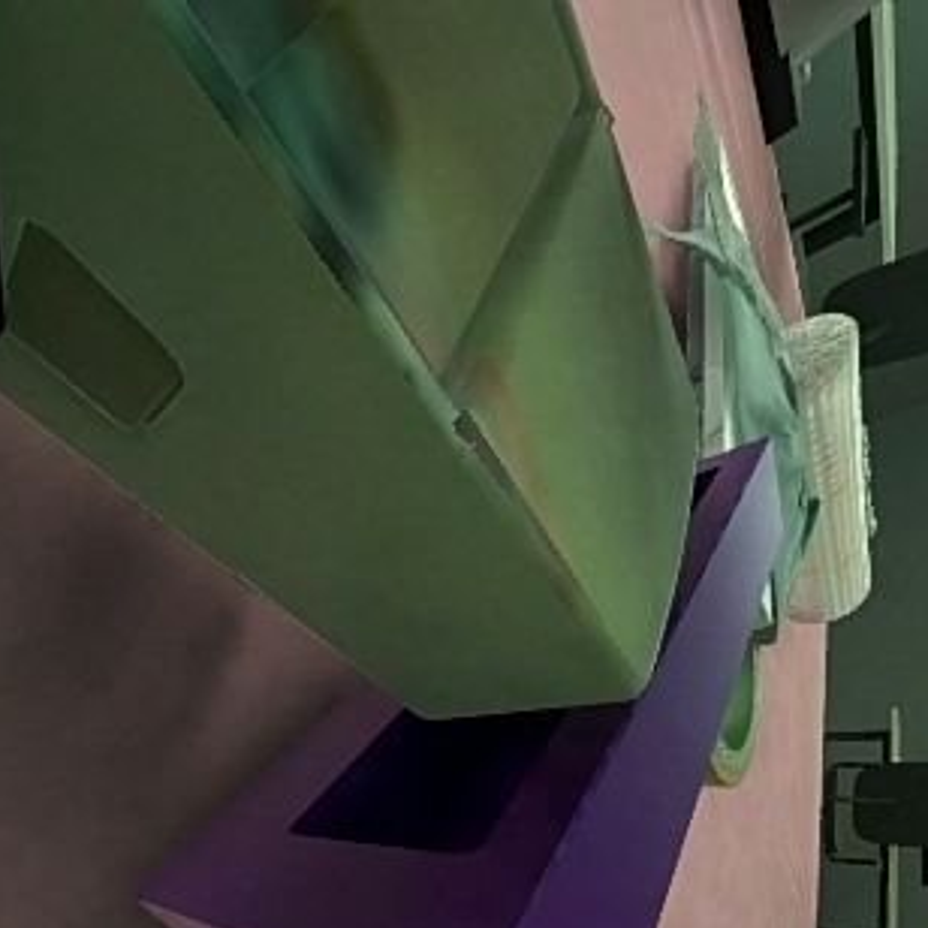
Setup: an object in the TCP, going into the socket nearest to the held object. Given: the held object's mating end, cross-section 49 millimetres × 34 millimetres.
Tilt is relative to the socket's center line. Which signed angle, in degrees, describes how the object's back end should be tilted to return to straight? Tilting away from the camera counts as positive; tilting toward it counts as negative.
+17.6°
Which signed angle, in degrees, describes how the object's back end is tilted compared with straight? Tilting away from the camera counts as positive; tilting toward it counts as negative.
-17.6°
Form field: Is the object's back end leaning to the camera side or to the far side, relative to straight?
The back end leans 17.6° to the camera side.
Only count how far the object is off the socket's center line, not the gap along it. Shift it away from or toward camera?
Toward
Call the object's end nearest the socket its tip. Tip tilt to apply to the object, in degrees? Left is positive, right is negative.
+13.8°
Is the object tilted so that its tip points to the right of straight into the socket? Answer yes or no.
yes
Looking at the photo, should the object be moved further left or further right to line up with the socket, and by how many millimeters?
Further left, 22.4 mm
